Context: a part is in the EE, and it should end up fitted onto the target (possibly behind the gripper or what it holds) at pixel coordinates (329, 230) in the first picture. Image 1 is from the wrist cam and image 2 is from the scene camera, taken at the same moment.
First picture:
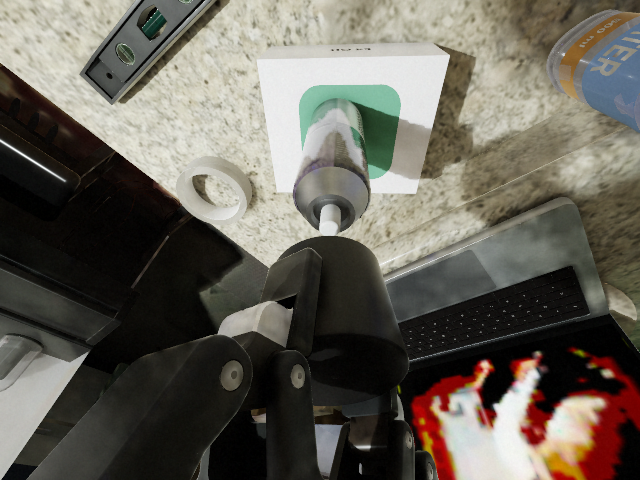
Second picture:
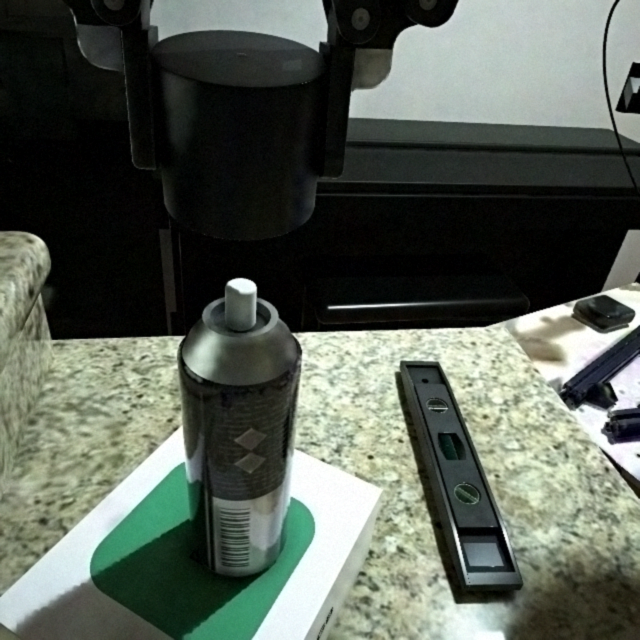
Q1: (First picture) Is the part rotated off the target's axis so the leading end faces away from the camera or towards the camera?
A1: Away
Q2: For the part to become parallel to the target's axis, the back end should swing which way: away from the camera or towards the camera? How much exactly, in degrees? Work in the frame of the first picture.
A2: 5° away
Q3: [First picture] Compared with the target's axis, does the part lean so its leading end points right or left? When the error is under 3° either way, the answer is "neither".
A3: Left
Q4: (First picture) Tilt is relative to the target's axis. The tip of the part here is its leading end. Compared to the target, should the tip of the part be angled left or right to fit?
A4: Right.
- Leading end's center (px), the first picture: (326, 277)
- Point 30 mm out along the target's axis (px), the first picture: (327, 270)
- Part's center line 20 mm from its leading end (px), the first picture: (329, 312)
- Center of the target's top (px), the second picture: (240, 284)
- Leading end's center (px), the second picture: (240, 198)
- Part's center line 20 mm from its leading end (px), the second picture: (240, 143)
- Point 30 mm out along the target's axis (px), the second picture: (240, 211)
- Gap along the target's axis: 34 mm
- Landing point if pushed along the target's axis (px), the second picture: (240, 284)
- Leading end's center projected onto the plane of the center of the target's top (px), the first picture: (329, 230)
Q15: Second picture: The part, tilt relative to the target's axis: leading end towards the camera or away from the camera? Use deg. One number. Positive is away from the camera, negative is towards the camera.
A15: 8
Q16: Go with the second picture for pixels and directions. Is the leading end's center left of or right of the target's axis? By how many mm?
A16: 0 mm
